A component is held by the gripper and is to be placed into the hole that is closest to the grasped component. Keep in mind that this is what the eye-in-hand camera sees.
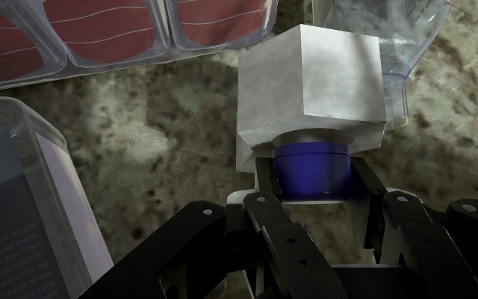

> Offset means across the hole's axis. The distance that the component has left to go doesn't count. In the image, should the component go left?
No
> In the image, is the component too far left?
Yes
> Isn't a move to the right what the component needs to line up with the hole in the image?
Yes
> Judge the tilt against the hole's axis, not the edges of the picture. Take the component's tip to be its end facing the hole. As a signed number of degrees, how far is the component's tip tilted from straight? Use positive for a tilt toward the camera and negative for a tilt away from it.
+5°
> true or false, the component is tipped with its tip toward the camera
true
